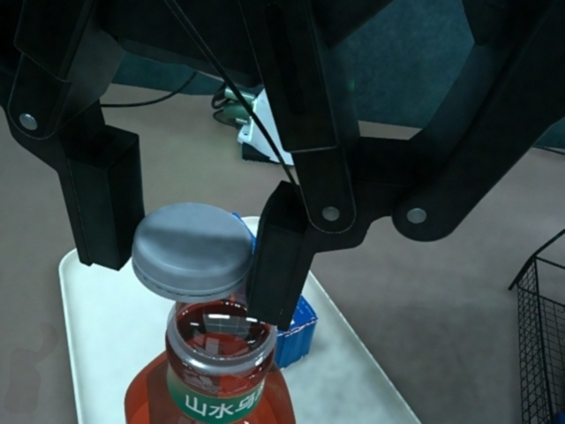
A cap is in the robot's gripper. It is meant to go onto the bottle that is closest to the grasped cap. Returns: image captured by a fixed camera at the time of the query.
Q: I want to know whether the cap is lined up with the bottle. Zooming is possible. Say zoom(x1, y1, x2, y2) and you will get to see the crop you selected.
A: zoom(10, 94, 340, 424)
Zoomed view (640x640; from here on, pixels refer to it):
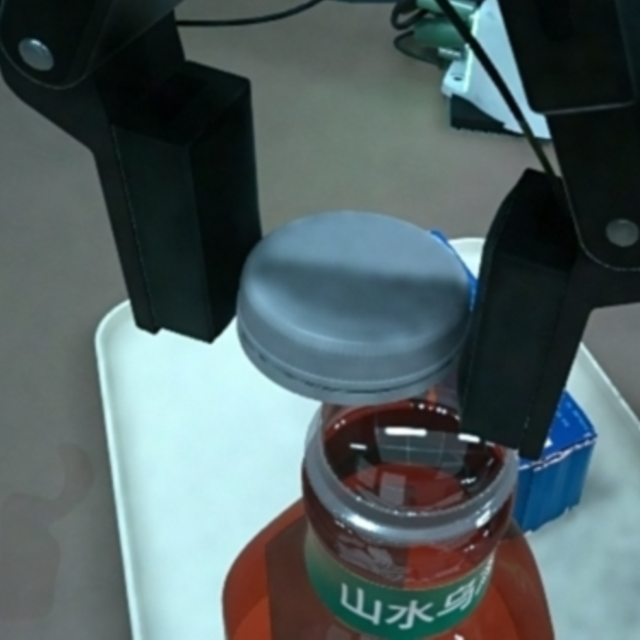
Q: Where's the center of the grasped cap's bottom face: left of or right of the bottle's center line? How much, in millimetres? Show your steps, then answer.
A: Lower end at [355, 322], bottle at [421, 394]
Gap along the axis ≈ 9.6 mm
Pushed straight on, it lands at [353, 359]
Its miss has a component of 71.3 px left
Scale that way ≈ 5.5 px/mm
Offset = 71.3 / 5.5 = 13.0 mm
Final answer: Left, 13.0 mm
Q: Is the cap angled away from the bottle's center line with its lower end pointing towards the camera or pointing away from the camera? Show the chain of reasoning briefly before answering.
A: If it were straight, the cap would be seen about 46° from end-on
It's seen about 48° from end-on
Its top leans 48 - 46 = 2° away from the camera, so its lower end points towards the camera
Final answer: Towards
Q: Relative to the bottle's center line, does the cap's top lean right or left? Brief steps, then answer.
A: Lower end at [355, 322]
10 mm back along its center line: [360, 279]
If it were straight, that would be at [357, 280]
The difference has a component of 3.1 px right
At about 5.91 px/mm, that's 3.1 / 5.91 = 0.5 mm
Its top leans asin(0.5 / 10) = 3° that way, so its lower end points left
Final answer: Right
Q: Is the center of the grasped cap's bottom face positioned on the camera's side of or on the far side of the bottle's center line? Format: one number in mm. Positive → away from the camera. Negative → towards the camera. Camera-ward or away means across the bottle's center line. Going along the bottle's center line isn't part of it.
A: 7.7
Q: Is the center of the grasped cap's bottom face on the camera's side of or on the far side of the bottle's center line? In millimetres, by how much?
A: Far side, 7.7 mm
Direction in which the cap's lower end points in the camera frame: [-0.22, 0.81, 0.54]
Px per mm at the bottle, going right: 5.5
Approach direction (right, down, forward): [-0.17, 0.79, 0.59]
